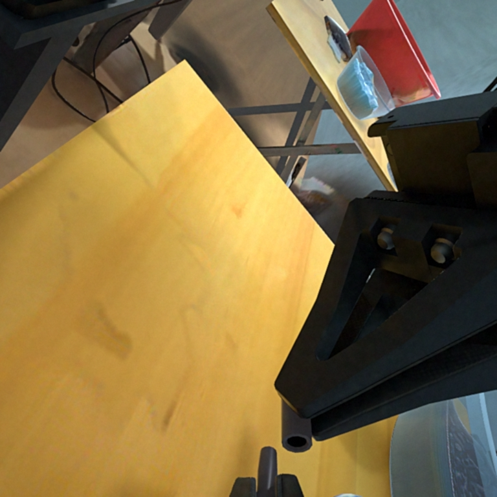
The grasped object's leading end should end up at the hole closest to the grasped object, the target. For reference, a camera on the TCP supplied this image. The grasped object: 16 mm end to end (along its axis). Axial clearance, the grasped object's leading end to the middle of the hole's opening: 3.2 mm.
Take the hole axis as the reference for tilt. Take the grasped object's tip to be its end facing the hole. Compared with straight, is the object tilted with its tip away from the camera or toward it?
It's tilted with its tip away from the camera.
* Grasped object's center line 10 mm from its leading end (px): [266, 488]
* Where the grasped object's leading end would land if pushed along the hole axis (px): [269, 441]
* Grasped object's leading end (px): [268, 452]
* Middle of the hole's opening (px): [297, 443]
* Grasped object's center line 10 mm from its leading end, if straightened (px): [266, 491]
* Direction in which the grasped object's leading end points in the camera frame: [0.09, -0.38, 0.92]
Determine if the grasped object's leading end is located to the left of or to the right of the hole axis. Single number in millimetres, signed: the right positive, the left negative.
-7.7
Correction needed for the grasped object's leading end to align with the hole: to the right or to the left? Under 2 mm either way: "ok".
Right
